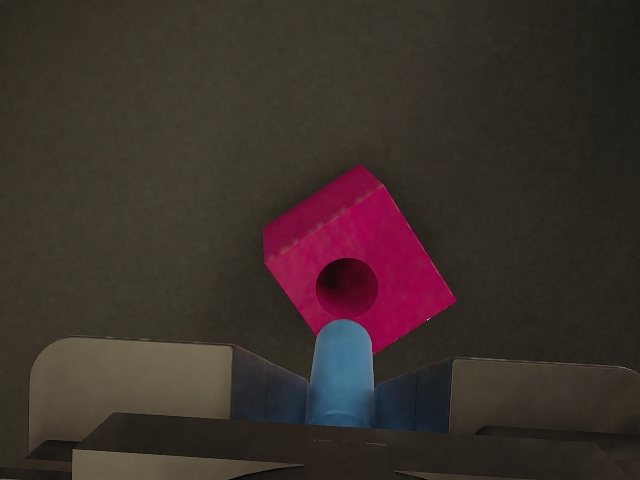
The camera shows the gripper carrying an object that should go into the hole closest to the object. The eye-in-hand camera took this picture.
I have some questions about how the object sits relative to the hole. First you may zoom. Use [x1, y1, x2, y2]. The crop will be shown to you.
[190, 190, 480, 480]
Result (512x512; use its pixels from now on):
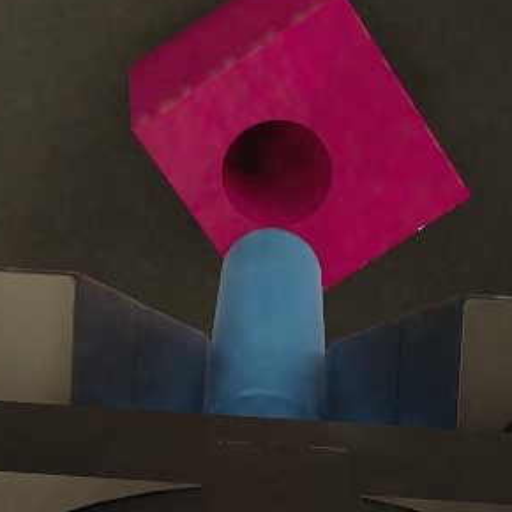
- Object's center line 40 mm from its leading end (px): (267, 402)
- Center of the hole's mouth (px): (277, 173)
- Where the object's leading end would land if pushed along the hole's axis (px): (252, 211)

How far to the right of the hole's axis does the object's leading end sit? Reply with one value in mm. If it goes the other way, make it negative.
-6.7

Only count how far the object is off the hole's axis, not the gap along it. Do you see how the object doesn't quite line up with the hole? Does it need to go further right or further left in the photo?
It needs to go further right.
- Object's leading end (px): (271, 272)

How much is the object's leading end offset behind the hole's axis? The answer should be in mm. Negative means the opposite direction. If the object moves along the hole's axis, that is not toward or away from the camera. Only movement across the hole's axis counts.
5.3

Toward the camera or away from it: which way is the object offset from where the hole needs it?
Away

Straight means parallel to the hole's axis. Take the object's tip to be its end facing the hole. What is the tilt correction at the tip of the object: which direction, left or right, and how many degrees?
Left, 8°

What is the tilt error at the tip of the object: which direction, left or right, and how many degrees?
Right, 8°
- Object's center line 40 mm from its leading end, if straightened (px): (309, 394)
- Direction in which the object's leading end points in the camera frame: [0.05, -0.28, 0.96]
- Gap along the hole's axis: 28.9 mm
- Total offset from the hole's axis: 8.6 mm
